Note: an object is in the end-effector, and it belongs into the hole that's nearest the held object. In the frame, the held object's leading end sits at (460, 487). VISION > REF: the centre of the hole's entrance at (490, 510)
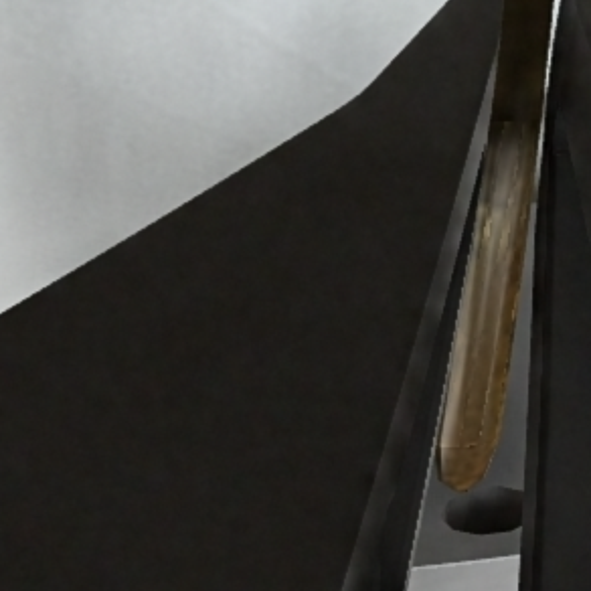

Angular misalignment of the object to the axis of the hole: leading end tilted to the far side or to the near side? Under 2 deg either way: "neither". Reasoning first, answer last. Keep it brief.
If it were straight, the object would be seen about 30° from end-on
It's seen about 38° from end-on
Its tail end leans 38 - 30 = 8° to the far side, so its leading end points to the near side
=> near side

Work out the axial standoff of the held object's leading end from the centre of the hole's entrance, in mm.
5.2

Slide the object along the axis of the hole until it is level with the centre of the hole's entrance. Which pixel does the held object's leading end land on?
(456, 506)
